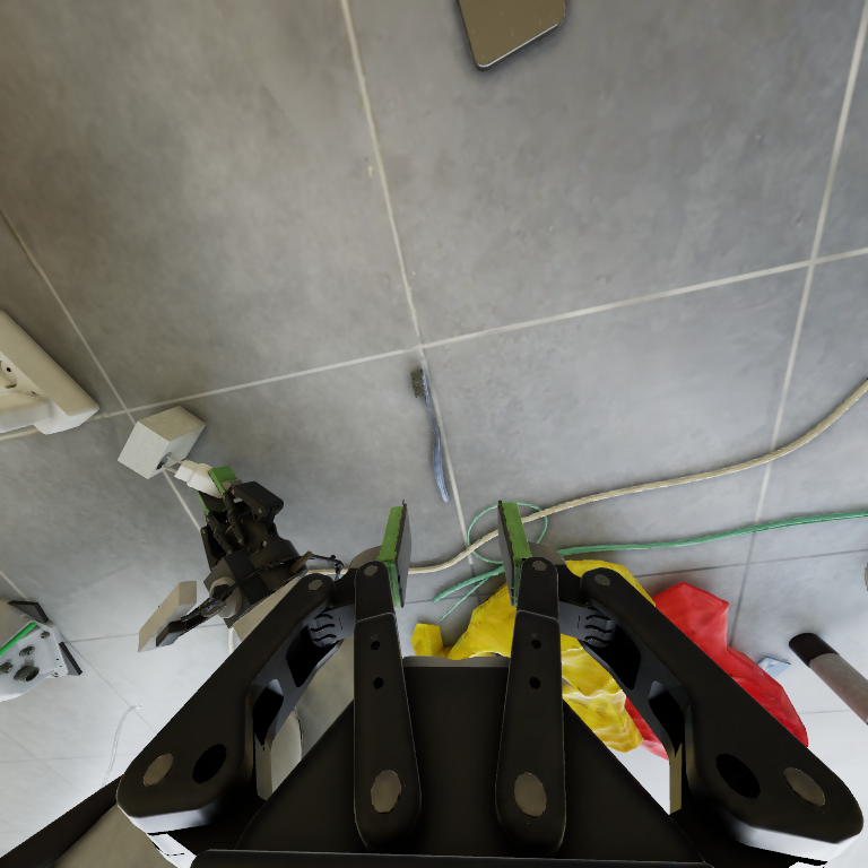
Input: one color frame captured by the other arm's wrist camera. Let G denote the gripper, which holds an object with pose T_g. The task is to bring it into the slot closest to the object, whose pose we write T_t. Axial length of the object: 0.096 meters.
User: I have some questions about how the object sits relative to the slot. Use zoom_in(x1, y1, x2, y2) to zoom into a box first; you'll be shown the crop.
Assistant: zoom_in(130, 400, 250, 520)
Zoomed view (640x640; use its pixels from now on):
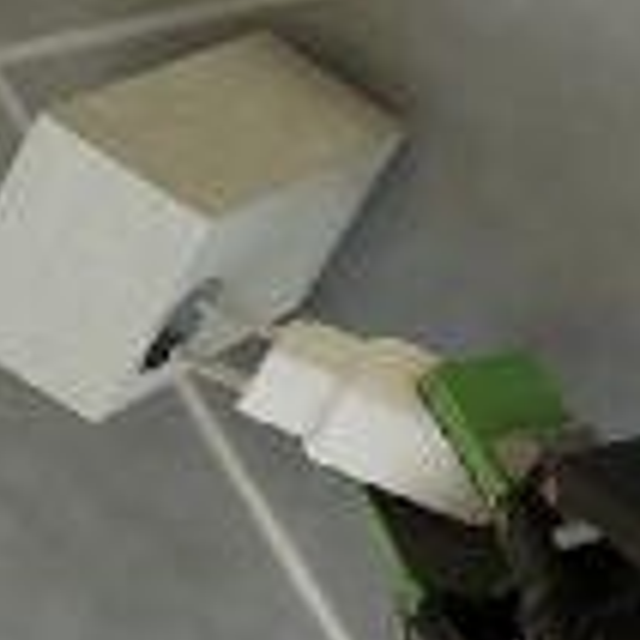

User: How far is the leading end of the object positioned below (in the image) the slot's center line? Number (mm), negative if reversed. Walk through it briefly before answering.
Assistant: Leading end at [186, 325], slot at [181, 325]
Gap along the axis ≈ 0.9 mm
Pushed straight in, it lands at [183, 323]
Its miss has a component of 2.3 px toward the top of the picture
Scale that way ≈ 5.17 px/mm
Offset = 2.3 / 5.17 = 0.4 mm
So: -0.4

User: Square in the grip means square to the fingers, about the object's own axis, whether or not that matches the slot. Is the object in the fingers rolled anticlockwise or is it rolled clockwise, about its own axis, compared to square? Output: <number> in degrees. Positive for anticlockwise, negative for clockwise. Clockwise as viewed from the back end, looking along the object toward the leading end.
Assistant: 3

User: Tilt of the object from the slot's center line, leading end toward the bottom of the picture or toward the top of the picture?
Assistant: Down

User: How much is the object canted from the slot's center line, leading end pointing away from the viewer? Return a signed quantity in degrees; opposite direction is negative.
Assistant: -8

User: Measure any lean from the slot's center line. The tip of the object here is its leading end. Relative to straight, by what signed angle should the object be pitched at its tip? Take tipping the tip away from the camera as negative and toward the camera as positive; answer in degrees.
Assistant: -8°

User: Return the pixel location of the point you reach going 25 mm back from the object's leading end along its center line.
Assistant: [304, 376]

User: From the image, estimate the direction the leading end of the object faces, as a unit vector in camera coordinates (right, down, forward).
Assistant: [-0.75, -0.52, -0.42]

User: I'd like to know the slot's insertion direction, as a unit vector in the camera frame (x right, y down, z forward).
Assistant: [-0.75, -0.62, -0.22]

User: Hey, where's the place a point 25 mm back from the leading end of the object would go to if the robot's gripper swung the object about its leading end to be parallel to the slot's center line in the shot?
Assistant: [288, 390]
